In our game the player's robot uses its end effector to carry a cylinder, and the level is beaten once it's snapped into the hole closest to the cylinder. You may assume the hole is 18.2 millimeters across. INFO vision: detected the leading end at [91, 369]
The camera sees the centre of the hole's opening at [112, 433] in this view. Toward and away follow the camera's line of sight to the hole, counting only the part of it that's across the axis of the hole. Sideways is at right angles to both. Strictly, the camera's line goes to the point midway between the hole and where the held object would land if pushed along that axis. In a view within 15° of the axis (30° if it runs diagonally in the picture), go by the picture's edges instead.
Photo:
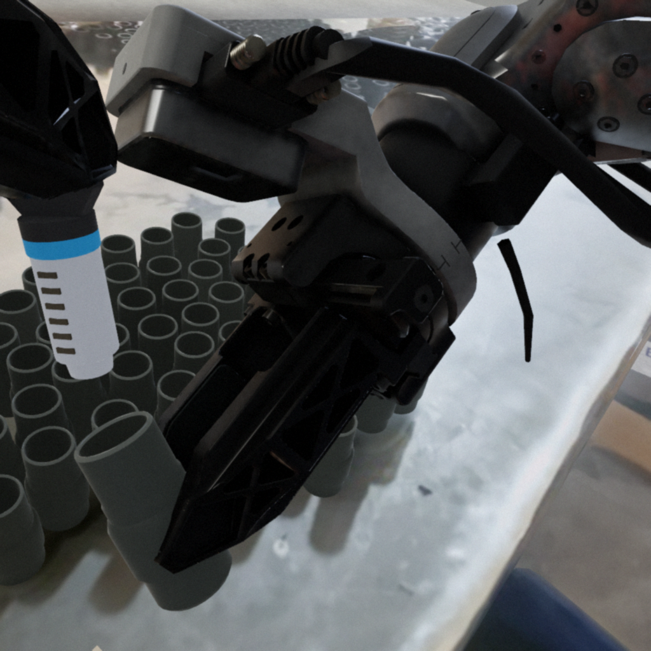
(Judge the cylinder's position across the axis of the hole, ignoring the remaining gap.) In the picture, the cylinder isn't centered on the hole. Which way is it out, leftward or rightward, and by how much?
Rightward, 3.4 mm
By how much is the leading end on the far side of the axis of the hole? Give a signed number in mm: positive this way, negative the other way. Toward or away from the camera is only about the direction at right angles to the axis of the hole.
-3.0
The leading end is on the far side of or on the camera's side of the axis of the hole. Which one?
camera's side
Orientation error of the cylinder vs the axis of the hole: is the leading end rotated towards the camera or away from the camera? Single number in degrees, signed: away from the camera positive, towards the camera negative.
+12.8
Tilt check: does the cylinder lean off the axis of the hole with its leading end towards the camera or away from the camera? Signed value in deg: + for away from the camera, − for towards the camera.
+12.8
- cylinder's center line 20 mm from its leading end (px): [74, 292]
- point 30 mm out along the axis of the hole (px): [52, 331]
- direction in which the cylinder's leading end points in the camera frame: [0.04, 0.91, 0.41]
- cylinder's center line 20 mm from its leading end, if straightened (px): [49, 296]
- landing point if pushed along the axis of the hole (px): [127, 430]
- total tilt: 19.2°
